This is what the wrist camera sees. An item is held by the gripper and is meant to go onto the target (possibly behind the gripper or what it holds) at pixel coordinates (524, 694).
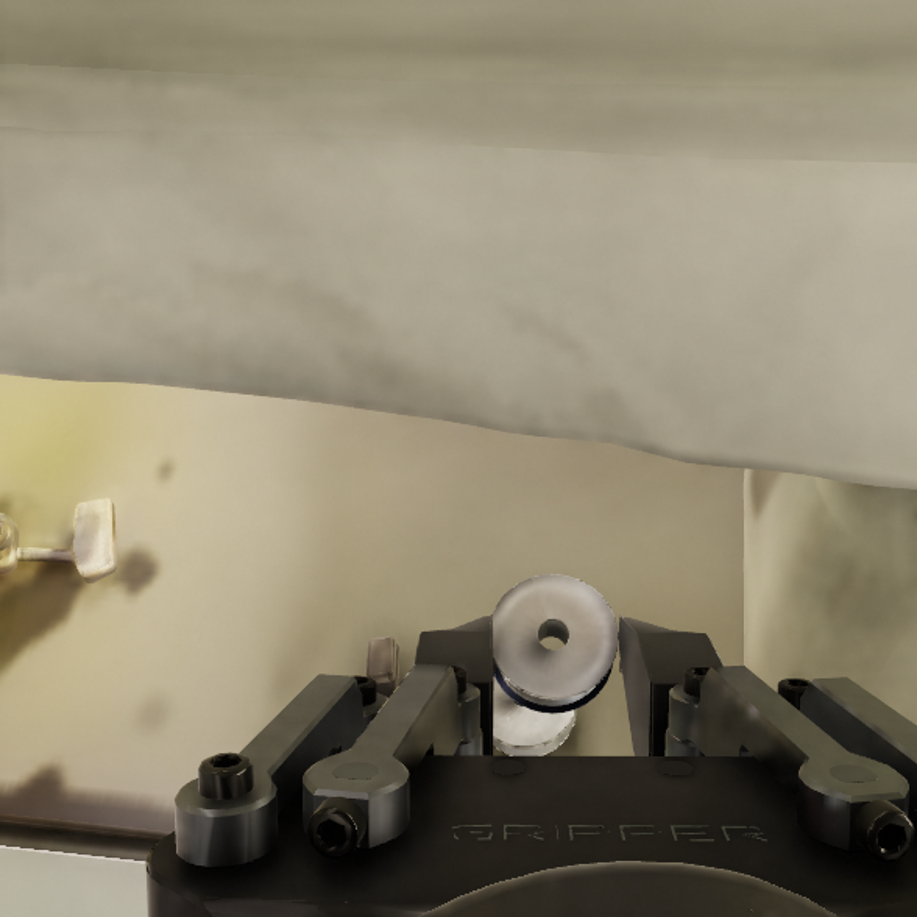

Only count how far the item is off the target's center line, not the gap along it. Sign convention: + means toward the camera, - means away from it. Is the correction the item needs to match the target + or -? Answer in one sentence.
The correction is -.

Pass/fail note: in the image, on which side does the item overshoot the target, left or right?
Right
